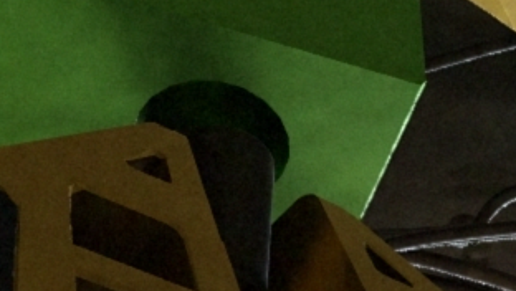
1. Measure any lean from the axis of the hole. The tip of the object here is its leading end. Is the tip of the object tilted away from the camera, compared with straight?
No
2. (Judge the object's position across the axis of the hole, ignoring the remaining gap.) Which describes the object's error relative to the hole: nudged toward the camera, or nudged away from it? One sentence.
It's nudged toward the camera.
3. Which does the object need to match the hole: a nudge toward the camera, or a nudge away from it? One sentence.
It needs a nudge away from the camera.
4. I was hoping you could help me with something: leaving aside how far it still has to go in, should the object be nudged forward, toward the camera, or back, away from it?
back
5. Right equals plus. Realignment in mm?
-0.9 mm
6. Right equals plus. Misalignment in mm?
0.9 mm
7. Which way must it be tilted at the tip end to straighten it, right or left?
right
